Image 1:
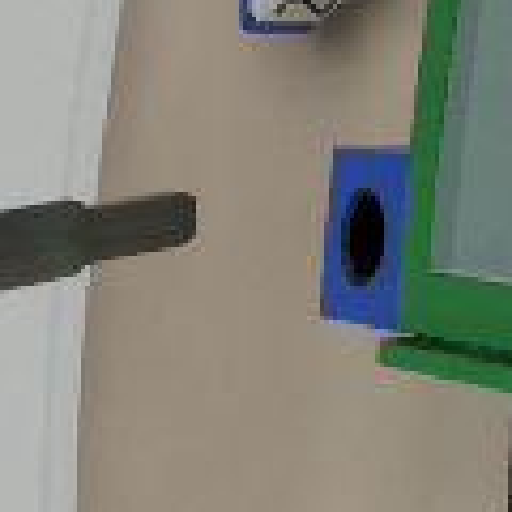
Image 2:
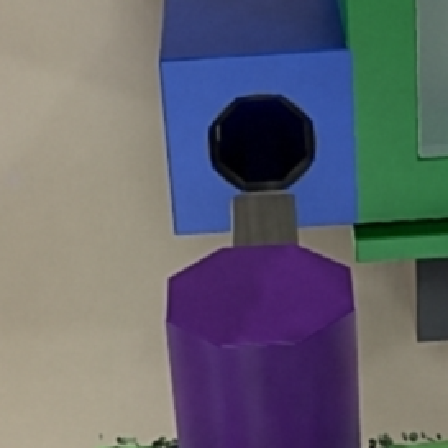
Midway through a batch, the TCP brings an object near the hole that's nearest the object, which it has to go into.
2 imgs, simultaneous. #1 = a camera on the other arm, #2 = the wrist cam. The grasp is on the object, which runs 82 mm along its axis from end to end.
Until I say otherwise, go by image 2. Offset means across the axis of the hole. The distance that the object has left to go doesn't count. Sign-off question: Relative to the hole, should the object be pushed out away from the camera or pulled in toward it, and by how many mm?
Out away from the camera, 5.3 mm

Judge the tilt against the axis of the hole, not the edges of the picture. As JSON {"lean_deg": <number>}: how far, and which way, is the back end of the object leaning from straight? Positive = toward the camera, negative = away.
{"lean_deg": -4}

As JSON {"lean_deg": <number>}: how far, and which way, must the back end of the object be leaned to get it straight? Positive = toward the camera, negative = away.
{"lean_deg": 4}

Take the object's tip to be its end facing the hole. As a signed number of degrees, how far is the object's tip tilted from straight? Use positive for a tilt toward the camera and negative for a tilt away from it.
+4°
